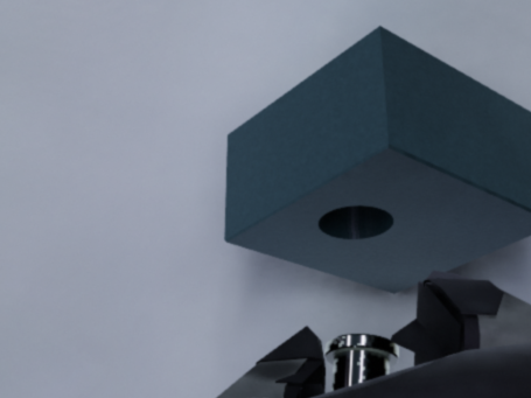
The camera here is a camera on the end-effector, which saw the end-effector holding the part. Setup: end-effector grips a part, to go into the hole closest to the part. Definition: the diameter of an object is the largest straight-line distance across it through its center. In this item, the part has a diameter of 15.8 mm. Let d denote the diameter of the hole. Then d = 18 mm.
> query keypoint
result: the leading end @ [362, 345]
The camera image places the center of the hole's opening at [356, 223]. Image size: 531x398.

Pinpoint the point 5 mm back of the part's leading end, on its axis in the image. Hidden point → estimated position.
[361, 368]
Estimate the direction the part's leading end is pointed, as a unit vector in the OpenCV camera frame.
[0.04, -0.87, 0.49]
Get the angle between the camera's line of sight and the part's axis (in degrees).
70.6°
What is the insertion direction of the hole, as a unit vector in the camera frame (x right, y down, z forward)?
[-0.05, -0.88, 0.47]
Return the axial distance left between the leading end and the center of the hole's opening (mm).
33 mm
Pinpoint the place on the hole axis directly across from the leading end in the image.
[362, 356]
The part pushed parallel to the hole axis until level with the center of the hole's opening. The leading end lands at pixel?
[355, 208]
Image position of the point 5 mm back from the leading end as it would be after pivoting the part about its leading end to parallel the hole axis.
[363, 368]
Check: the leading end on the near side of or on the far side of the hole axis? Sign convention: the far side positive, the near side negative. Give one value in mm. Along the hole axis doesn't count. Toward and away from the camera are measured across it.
-8
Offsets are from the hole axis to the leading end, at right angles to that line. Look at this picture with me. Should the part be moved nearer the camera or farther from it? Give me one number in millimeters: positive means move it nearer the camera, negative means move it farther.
-8 mm
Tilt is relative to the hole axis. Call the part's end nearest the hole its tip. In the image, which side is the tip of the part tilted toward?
Right
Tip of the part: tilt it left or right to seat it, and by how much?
Left by 5.3°
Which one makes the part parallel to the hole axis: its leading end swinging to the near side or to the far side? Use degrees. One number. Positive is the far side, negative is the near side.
-1.4
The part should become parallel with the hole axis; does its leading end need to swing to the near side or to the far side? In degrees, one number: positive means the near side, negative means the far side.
1.4
